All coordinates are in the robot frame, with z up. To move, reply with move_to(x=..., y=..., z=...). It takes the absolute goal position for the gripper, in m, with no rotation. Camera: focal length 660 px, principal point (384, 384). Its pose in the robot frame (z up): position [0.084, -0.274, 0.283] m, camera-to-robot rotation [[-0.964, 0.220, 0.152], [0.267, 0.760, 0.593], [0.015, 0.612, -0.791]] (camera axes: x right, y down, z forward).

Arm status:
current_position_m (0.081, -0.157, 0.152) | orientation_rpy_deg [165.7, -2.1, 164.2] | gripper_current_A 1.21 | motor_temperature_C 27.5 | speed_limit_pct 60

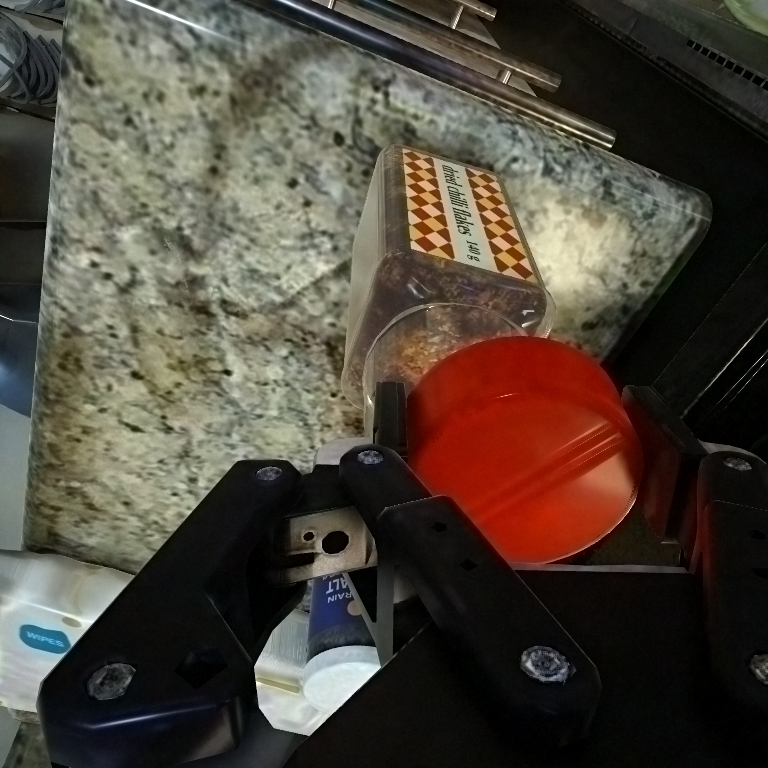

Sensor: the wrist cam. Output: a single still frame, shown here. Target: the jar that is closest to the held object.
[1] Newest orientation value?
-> [165.7, -2.1, 164.2]
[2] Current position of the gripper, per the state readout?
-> (0.081, -0.157, 0.152)
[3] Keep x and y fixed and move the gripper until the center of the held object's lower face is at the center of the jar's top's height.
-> move_to(x=0.081, y=-0.157, z=0.141)
